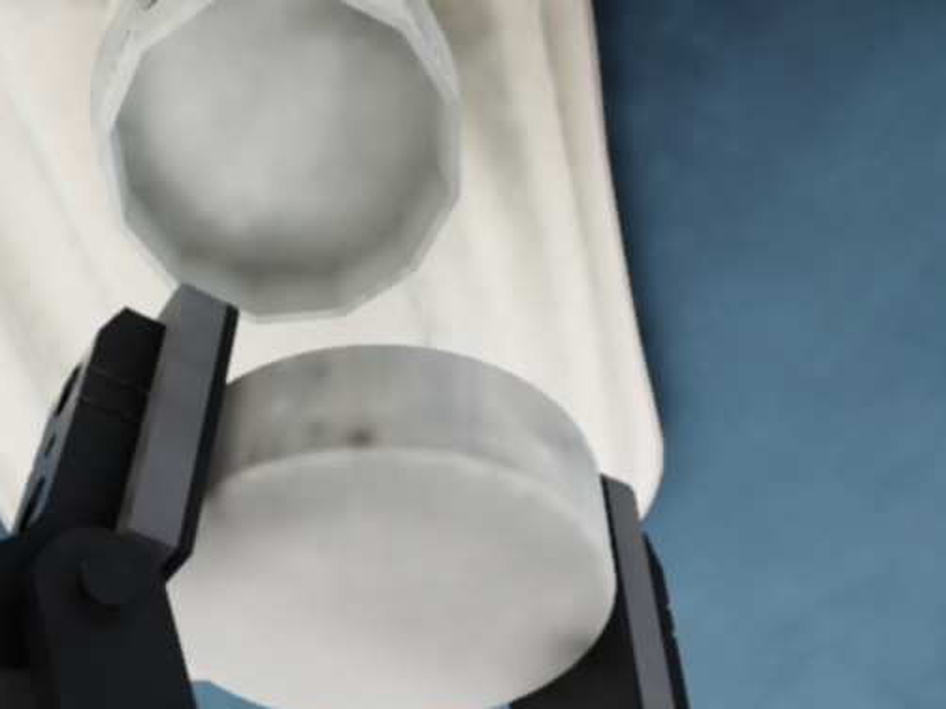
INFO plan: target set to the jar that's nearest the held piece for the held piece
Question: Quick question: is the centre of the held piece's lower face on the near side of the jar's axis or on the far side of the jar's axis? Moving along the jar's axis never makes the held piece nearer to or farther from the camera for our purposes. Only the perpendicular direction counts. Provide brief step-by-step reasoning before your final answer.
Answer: Leading end at (380, 501), jar at (285, 166)
Gap along the axis ≈ 33.0 mm
Pushed straight on, it lands at (351, 362)
Its miss has a component of 204.4 px to the far side
Scale that way ≈ 6.53 px/mm
Offset = 204.4 / 6.53 = 31.3 mm
Answer: far side

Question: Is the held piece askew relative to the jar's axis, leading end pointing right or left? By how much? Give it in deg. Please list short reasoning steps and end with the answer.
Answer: Leading end at (380, 501)
10 mm back along its center line: (379, 567)
If it were straight, that would be at (391, 554)
The difference has a component of 13.9 px left
At about 8.54 px/mm, that's 13.9 / 8.54 = 1.6 mm
Its tail end leans asin(1.6 / 10) = 9° that way, so its leading end points right
Answer: right, 9 deg

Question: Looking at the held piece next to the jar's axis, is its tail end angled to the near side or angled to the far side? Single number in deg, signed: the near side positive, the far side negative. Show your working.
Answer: If it were straight, the held piece would be seen about 39° from end-on
It's seen about 50° from end-on
Its tail end leans 50 - 39 = 11° to the far side, so its leading end points to the near side
Answer: -11

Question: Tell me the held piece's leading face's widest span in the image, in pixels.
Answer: 440 px

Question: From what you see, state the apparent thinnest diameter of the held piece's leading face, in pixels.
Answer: 283 px

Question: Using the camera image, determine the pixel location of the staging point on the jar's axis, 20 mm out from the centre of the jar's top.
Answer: (296, 232)

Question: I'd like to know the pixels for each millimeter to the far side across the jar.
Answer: 7.3

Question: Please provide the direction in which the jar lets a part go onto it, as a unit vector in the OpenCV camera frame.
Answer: [-0.14, -0.58, 0.80]

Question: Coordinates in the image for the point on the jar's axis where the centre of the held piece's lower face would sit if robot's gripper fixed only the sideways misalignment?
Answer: (305, 285)
